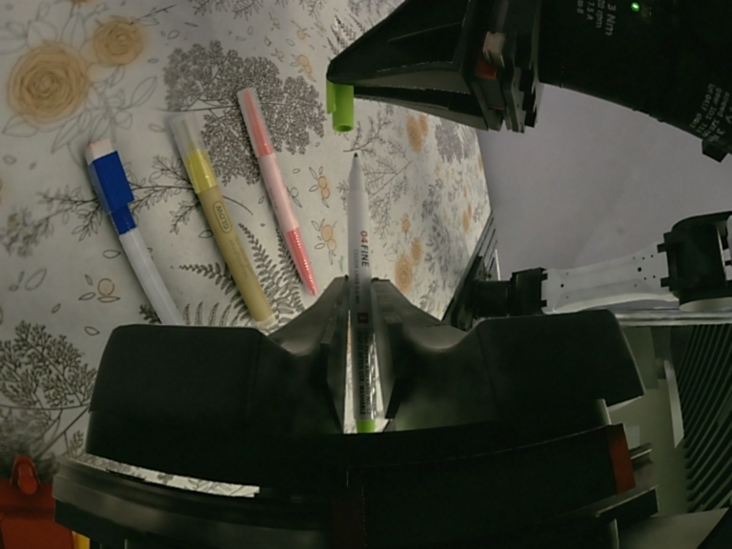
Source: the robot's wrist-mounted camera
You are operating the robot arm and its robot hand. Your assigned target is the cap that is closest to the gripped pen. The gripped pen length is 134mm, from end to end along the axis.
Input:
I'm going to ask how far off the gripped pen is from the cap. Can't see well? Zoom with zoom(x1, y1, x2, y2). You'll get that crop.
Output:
zoom(280, 70, 410, 200)
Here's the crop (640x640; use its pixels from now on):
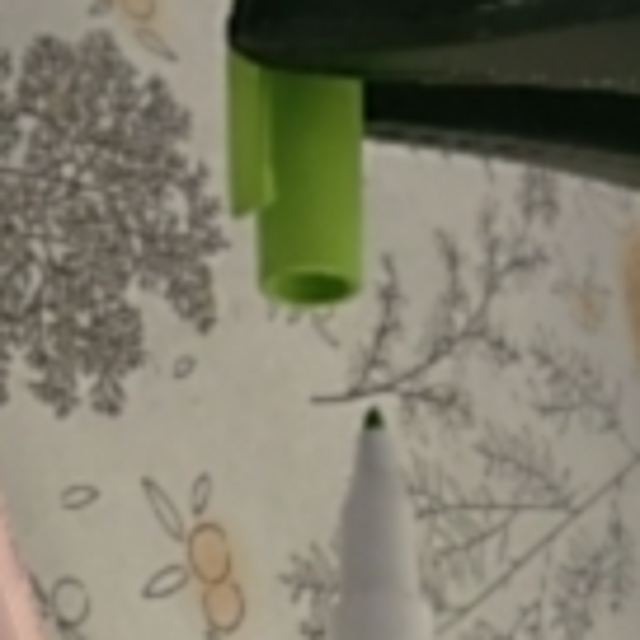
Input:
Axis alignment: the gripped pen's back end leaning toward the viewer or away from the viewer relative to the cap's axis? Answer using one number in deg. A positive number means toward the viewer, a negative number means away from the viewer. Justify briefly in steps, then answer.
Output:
If it were straight, the gripped pen would be seen about 71° from end-on
It's seen about 59° from end-on
Its back end leans 71 - 59 = 12° toward the viewer, so its leading end points away from the viewer
Answer: 12
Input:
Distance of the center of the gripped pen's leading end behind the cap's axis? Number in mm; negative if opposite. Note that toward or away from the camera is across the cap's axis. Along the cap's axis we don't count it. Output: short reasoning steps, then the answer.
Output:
Leading end at [373, 406], cap at [310, 287]
Gap along the axis ≈ 14.4 mm
Pushed straight in, it lands at [370, 279]
Its miss has a component of 6.7 px toward the viewer
Scale that way ≈ 3.68 px/mm
Offset = 6.7 / 3.68 = 1.8 mm
Answer: -1.8
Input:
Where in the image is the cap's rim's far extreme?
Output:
[311, 303]
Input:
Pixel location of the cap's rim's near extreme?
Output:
[309, 272]
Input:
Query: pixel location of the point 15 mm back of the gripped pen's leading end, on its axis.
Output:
[377, 534]
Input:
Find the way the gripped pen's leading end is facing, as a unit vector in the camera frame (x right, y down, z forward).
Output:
[-0.04, -0.98, 0.19]
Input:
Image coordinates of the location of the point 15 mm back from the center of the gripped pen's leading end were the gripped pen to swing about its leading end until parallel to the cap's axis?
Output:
[376, 546]
